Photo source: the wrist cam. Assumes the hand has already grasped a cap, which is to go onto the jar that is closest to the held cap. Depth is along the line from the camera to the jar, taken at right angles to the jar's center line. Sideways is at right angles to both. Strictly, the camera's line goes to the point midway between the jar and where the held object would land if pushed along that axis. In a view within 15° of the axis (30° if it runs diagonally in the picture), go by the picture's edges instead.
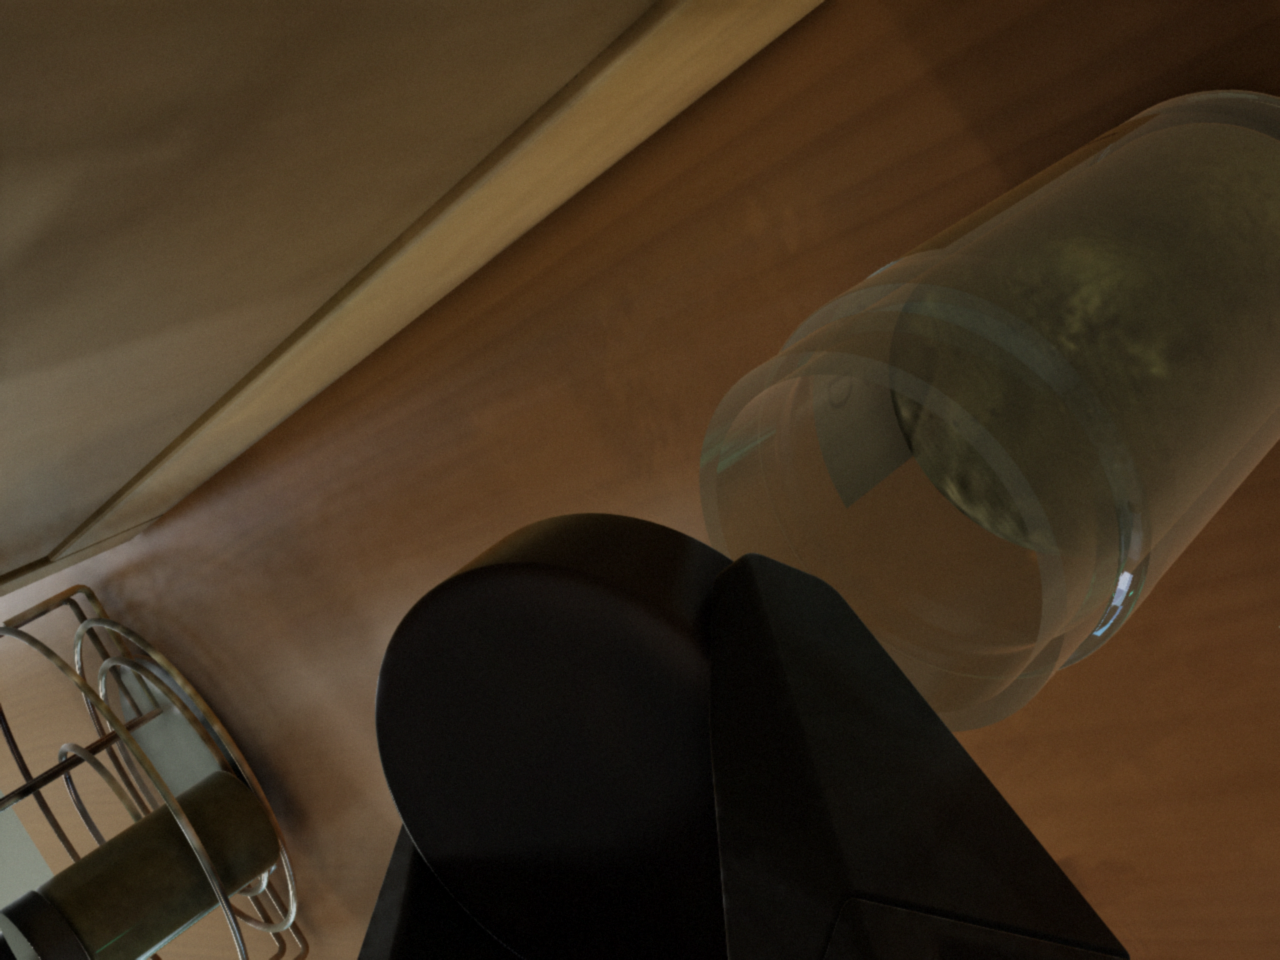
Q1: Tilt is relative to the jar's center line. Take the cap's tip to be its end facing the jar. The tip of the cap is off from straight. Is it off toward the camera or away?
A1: away

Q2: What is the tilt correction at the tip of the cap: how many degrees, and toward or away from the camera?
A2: 15° toward the camera

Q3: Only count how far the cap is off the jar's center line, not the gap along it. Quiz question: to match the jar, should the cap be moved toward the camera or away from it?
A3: Toward it
